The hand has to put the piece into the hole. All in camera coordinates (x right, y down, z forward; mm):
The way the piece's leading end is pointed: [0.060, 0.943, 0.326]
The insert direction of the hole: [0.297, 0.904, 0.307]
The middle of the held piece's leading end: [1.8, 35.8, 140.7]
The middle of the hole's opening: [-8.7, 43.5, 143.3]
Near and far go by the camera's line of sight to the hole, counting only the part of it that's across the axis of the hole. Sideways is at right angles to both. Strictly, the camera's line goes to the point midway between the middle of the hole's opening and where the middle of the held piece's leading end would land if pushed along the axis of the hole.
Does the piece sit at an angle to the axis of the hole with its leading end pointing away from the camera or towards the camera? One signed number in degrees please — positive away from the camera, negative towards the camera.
3
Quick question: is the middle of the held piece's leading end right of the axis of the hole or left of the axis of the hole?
right
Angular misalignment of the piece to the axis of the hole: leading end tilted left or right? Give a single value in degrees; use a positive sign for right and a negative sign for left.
-13
